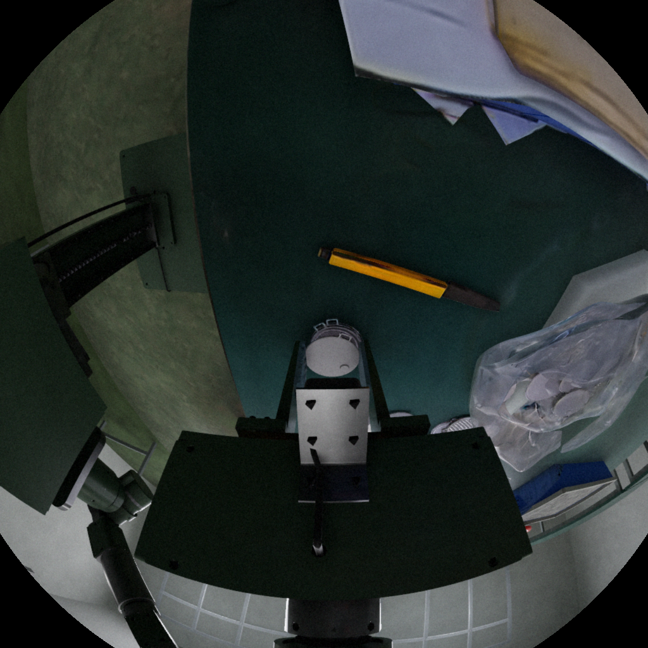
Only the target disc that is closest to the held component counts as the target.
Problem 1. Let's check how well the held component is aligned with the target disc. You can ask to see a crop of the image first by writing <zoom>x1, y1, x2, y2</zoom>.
<zoom>290, 280, 390, 380</zoom>
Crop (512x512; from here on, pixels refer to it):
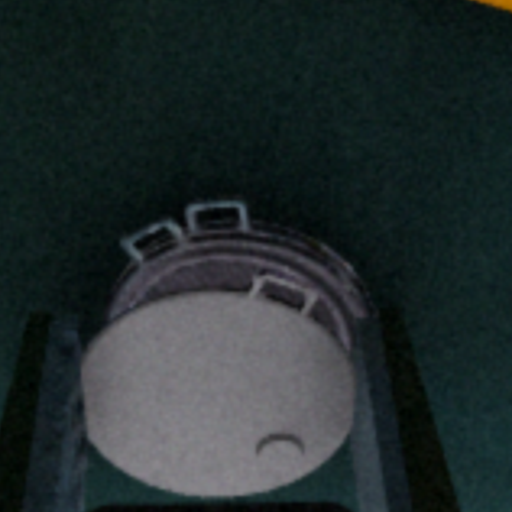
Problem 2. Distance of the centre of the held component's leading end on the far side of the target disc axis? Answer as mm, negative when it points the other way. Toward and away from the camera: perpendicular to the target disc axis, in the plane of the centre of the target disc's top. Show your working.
Leading end at (222, 384), target disc at (229, 335)
Gap along the axis ≈ 11.4 mm
Pushed straight on, it lands at (229, 335)
Its miss has a component of 0.2 px closer to the camera
Scale that way ≈ 4.96 px/mm
Offset = 0.2 / 4.96 = 0.0 mm
=> 0.0
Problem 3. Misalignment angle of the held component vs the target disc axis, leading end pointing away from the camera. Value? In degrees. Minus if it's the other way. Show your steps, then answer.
Leading end at (222, 384)
10 mm back along its center line: (221, 432)
If it were straight, that would be at (215, 431)
The difference has a component of 0.6 px farther from the camera
At about 5.04 px/mm, that's 0.6 / 5.04 = 0.1 mm
Its back end leans asin(0.1 / 10) = 1° that way, so its leading end points closer to the camera
=> -1
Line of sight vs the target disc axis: 40°
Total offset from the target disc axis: 0.1 mm
